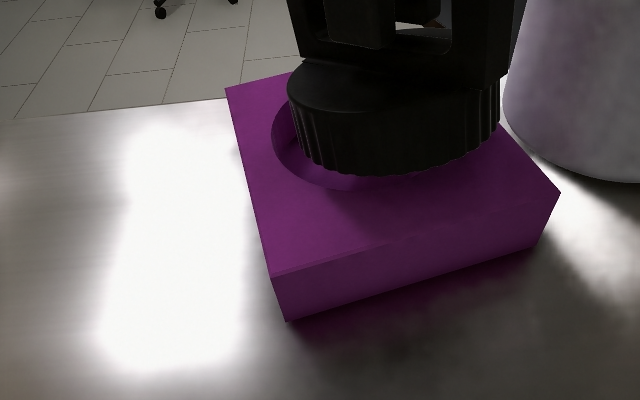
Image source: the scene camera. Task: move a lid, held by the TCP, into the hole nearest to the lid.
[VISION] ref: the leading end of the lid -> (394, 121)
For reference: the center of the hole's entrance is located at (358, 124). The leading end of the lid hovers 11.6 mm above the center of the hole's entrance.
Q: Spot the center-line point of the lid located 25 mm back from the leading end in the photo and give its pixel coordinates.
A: (386, 52)
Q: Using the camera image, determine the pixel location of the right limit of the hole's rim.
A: (450, 122)
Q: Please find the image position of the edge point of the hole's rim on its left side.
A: (271, 126)
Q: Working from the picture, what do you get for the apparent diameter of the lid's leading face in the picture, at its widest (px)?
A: 203 px
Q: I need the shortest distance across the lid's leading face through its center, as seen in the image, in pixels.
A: 95 px
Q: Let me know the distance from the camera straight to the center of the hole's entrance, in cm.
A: 17.7 cm
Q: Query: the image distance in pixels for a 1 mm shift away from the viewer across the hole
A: 1.6
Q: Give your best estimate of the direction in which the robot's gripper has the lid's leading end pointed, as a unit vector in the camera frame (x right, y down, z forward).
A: [0.20, 0.78, 0.59]
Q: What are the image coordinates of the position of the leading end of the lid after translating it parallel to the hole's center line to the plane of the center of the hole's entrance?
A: (393, 145)
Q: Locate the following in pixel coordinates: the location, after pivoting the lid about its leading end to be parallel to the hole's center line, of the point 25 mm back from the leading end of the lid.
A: (396, 58)
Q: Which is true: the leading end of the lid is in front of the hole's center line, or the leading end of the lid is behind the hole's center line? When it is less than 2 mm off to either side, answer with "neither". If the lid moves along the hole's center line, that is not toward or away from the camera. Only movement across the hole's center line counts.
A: in front
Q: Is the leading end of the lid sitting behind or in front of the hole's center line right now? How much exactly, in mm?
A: in front, 12.7 mm
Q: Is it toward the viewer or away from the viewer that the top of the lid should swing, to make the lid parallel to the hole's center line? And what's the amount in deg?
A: toward, 11.6 deg
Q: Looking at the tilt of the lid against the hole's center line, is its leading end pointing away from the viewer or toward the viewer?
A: toward
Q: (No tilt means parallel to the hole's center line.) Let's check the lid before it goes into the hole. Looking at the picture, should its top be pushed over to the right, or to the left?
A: Right
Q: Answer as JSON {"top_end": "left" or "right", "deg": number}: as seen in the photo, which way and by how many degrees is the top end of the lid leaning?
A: {"top_end": "left", "deg": 7.1}
